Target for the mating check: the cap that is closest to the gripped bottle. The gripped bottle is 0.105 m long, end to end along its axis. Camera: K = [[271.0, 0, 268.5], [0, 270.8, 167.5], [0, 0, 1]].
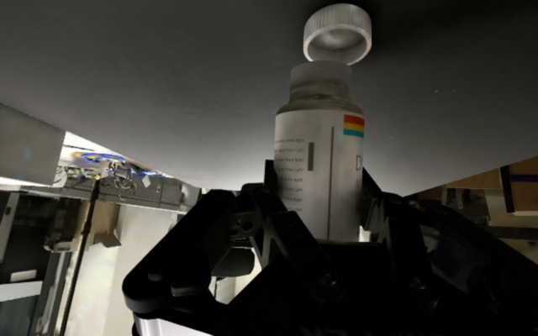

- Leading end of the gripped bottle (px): (320, 72)
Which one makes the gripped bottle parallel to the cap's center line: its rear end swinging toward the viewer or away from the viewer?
Toward
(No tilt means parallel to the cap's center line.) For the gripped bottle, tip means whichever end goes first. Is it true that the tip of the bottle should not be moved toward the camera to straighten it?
Yes
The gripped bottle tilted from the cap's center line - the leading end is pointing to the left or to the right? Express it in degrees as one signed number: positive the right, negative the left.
1
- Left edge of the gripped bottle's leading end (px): (290, 73)
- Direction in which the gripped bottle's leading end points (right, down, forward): [0.04, -1.00, -0.01]
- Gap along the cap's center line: 17.8 mm
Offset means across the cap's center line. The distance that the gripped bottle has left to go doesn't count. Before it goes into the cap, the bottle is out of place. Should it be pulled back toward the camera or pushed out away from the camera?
Pushed out
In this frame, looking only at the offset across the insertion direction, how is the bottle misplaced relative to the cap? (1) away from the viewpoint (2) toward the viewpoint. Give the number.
2
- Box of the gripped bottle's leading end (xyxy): [290, 60, 352, 81]
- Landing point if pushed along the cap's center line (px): (321, 45)
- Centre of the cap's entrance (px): (336, 49)
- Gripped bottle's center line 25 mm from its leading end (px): (319, 115)
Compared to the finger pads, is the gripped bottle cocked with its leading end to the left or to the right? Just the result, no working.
Left
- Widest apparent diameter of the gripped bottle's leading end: 61 px
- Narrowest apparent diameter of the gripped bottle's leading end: 21 px
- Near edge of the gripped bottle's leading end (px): (320, 60)
